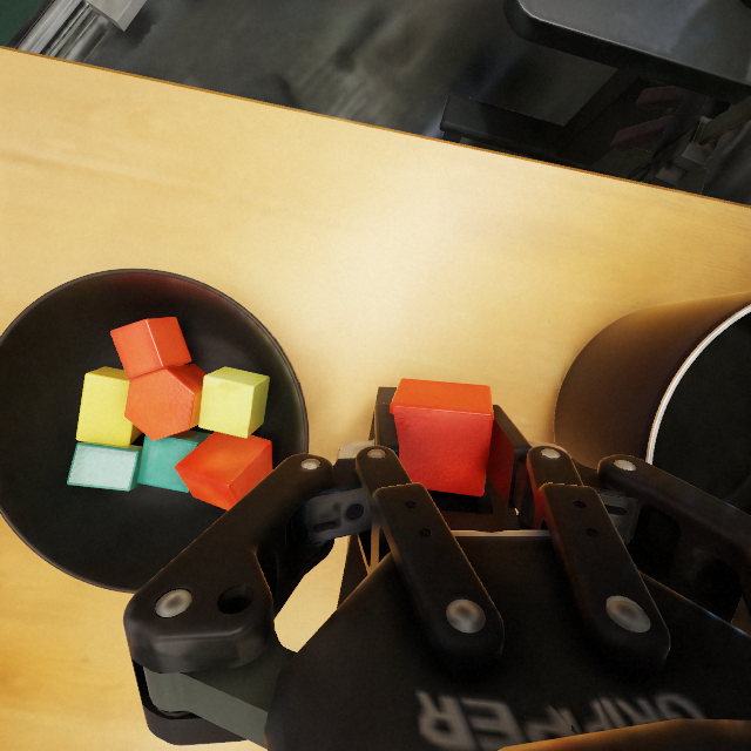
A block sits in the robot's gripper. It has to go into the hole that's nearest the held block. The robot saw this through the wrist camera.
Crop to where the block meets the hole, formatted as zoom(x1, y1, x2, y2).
zoom(310, 320, 540, 550)
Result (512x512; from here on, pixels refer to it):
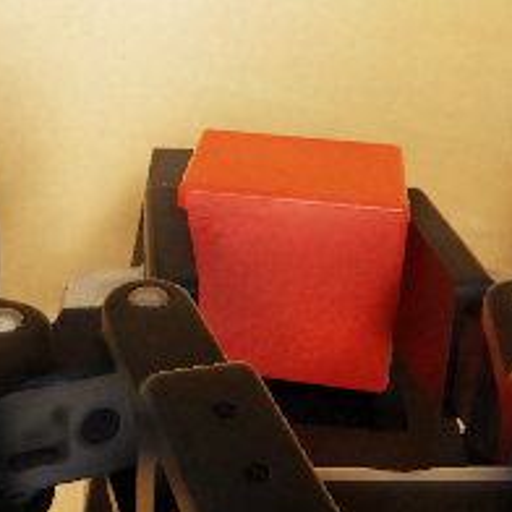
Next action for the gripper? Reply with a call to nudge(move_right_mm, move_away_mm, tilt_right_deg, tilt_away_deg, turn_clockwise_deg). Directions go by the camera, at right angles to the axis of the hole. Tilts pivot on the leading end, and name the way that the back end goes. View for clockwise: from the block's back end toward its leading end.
nudge(0.2, -0.8, 1, -4, -7)
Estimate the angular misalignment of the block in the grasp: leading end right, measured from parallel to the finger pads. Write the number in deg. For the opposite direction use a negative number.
1
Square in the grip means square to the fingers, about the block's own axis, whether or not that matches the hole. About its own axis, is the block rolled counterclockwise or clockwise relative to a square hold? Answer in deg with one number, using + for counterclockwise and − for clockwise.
-13
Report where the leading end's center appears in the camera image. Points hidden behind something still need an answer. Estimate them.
(283, 338)
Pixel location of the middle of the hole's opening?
(281, 362)
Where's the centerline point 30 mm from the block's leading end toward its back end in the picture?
(294, 191)
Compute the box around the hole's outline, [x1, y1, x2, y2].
[163, 304, 409, 432]
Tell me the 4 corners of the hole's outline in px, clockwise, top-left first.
(175, 304), (385, 317), (409, 432), (163, 414)
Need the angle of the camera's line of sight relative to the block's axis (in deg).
55°
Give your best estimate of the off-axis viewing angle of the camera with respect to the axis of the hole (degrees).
50°
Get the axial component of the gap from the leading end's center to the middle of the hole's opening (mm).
4.9 mm
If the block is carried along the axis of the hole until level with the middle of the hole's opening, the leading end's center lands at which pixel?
(281, 359)
